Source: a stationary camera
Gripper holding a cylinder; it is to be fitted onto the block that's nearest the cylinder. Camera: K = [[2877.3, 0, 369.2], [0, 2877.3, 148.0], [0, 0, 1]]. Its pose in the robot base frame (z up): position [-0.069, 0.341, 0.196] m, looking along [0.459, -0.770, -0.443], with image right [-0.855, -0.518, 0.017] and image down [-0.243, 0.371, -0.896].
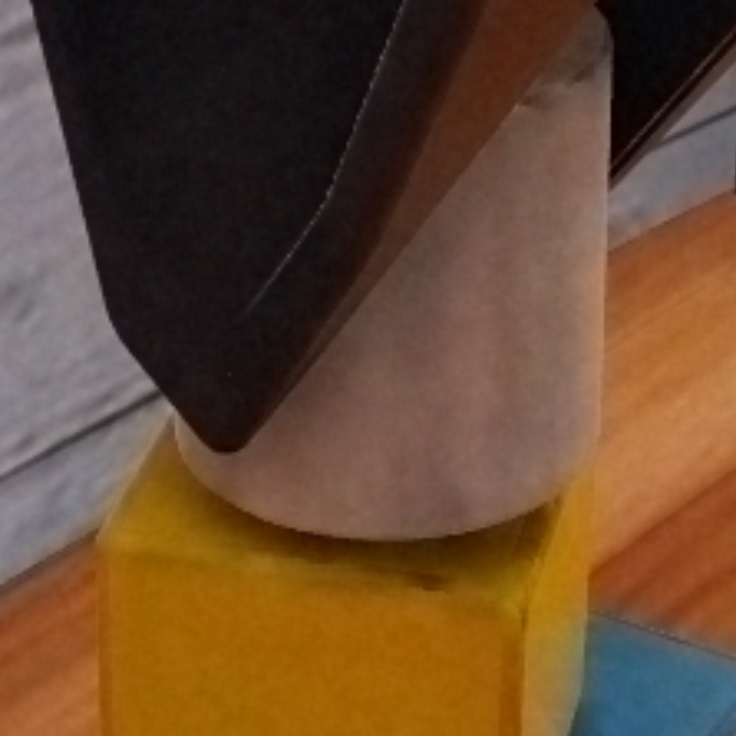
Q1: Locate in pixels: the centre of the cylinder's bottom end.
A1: (387, 432)

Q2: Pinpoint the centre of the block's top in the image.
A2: (358, 447)

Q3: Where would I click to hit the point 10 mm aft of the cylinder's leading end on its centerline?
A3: (386, 303)

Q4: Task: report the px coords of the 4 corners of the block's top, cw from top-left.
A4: (217, 317), (602, 369), (524, 601), (89, 533)

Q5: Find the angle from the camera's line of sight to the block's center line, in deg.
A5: 58

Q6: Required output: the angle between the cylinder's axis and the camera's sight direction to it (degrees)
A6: 60

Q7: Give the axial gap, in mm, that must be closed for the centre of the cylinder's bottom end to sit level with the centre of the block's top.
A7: 2.1 mm

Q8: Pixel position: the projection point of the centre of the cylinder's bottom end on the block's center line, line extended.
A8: (359, 421)

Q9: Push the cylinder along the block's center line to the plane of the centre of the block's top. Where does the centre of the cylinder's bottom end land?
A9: (386, 458)

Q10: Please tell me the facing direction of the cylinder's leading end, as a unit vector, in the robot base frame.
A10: [-0.04, 0.01, -1.00]

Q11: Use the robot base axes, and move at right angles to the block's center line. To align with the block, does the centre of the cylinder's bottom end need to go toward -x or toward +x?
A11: +x

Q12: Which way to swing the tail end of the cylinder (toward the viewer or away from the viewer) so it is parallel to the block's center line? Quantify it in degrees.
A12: 2° toward

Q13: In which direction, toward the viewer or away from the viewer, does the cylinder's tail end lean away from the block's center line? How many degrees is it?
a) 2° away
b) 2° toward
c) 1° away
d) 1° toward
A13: a

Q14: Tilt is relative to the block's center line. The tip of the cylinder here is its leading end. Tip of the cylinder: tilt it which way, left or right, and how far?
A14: 2° to the left

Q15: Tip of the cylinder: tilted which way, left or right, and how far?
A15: 2° to the right

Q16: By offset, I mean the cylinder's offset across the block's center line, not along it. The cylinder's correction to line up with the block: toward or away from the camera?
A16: Away

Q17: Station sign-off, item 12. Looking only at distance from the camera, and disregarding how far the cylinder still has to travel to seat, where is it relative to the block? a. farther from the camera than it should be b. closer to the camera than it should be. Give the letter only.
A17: b

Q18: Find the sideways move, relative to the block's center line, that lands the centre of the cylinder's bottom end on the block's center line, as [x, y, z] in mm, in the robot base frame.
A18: [2.3, -0.1, 0.0]

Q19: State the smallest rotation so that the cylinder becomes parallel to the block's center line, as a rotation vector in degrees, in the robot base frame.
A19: [-1, -2, 0]

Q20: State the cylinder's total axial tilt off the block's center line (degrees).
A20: 2

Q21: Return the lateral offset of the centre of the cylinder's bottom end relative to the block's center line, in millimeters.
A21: 2.3
